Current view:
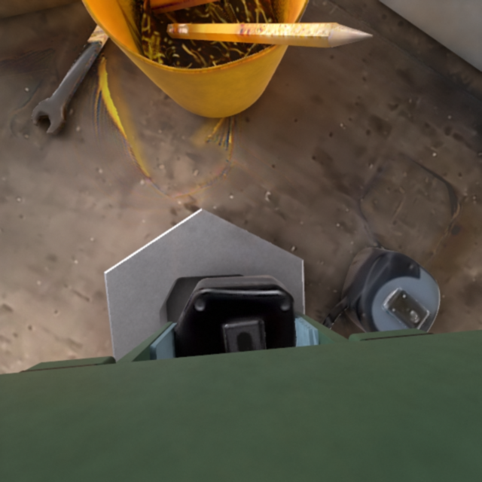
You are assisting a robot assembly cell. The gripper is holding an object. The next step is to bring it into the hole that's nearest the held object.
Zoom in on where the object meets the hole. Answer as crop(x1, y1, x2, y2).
crop(70, 160, 330, 420)
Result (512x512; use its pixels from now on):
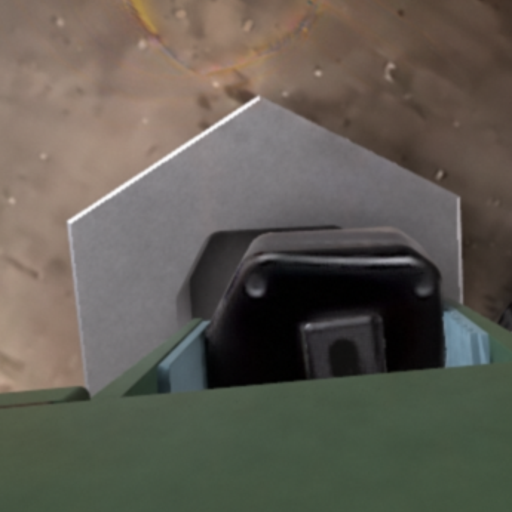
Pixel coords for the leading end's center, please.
[325, 324]
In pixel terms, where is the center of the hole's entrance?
[274, 317]
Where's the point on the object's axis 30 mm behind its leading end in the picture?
[328, 368]
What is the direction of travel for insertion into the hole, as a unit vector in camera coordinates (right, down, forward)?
[-0.05, -0.09, 0.99]
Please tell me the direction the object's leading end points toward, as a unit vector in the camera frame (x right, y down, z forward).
[-0.05, -0.09, 1.00]
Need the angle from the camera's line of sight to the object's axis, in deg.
24°
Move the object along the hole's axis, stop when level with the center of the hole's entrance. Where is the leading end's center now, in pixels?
[324, 307]
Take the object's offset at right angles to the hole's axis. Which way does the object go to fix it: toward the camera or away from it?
Away from the camera, 5.3 mm.
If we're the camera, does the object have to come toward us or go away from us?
away from us
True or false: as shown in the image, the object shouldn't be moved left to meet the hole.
False
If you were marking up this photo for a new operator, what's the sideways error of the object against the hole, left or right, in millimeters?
Right, 19.1 mm
